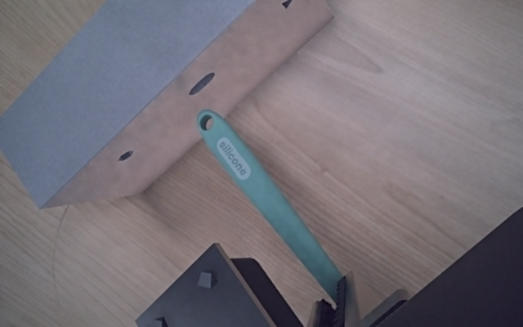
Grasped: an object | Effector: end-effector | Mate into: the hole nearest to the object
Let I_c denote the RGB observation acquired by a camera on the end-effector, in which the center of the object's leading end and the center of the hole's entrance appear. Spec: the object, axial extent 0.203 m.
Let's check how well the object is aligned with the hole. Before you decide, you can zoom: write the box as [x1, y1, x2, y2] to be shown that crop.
[110, 20, 290, 200]
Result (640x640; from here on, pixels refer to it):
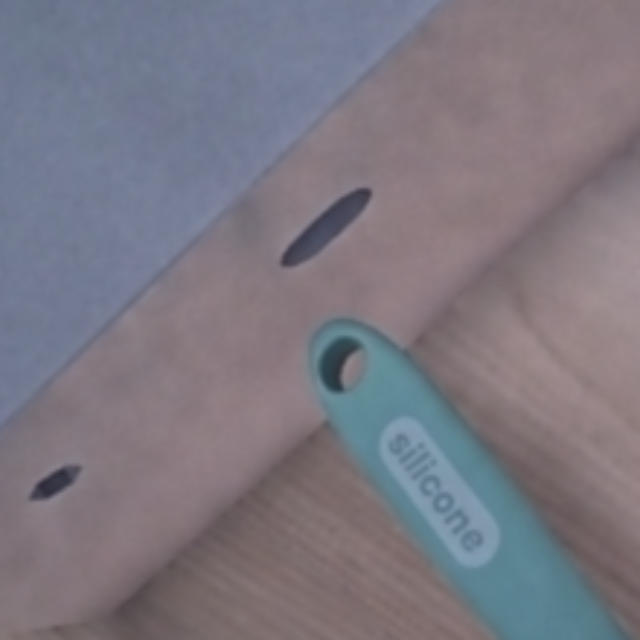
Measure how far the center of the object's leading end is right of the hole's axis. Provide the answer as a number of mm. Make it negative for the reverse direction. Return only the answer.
-8.7
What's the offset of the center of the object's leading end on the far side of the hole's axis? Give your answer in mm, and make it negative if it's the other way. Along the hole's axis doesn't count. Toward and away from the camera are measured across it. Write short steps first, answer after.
Leading end at (323, 330), hole at (326, 228)
Gap along the axis ≈ 9.5 mm
Pushed straight in, it lands at (283, 277)
Its miss has a component of 13.5 px farther from the camera
Scale that way ≈ 2.81 px/mm
Offset = 13.5 / 2.81 = 4.8 mm
So: 4.8
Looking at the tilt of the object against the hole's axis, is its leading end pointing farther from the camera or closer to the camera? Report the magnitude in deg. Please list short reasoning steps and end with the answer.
If it were straight, the object would be seen about 71° from end-on
It's seen about 55° from end-on
Its rear end leans 71 - 55 = 16° closer to the camera, so its leading end points farther from the camera
So: 16° farther
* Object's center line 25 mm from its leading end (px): (422, 456)
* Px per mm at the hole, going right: 7.4
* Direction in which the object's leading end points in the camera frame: [-0.57, -0.70, 0.43]
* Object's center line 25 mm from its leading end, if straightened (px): (431, 473)
